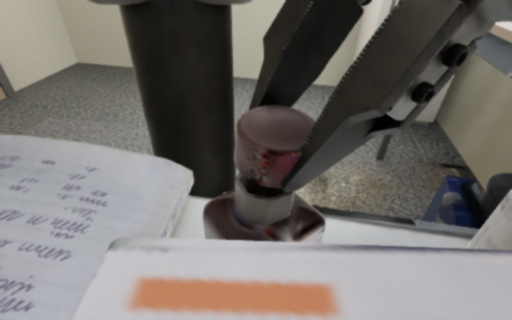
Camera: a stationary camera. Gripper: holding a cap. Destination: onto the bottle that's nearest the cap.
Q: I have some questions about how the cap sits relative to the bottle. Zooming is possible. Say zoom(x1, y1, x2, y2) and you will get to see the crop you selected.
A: zoom(210, 100, 330, 220)
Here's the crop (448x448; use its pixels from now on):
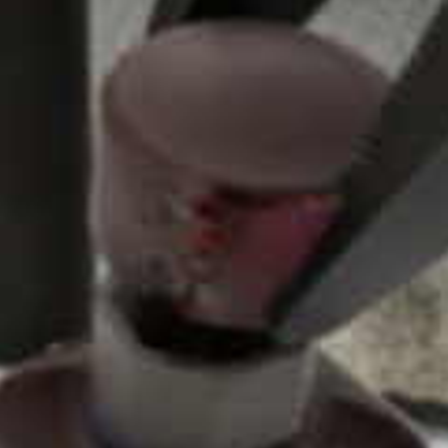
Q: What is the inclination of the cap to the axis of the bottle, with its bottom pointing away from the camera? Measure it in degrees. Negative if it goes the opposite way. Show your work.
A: If it were straight, the cap would be seen about 53° from end-on
It's seen about 50° from end-on
Its top leans 53 - 50 = 3° nearer to the camera, so its bottom points further from the camera
Answer: 3
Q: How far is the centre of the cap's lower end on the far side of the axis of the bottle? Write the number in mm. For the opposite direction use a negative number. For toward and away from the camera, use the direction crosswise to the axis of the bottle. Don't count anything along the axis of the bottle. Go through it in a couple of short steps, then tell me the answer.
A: Bottom at (234, 227), bottle at (209, 294)
Gap along the axis ≈ 7.1 mm
Pushed straight on, it lands at (230, 285)
Its miss has a component of 10.6 px further from the camera
Scale that way ≈ 6.64 px/mm
Offset = 10.6 / 6.64 = 1.6 mm
Answer: 1.6
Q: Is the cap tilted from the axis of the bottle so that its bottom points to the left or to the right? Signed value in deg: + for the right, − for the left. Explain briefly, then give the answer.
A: Bottom at (234, 227)
10 mm back along its center line: (250, 141)
If it were straight, that would be at (241, 137)
The difference has a component of 9.1 px to the right
At about 11.37 px/mm, that's 9.1 / 11.37 = 0.8 mm
Its top leans asin(0.8 / 10) = 5° that way, so its bottom points to the left
Answer: -5
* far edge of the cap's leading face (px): (240, 141)
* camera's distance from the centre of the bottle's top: 10.3 cm
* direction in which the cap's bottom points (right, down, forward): [-0.10, 0.75, 0.65]
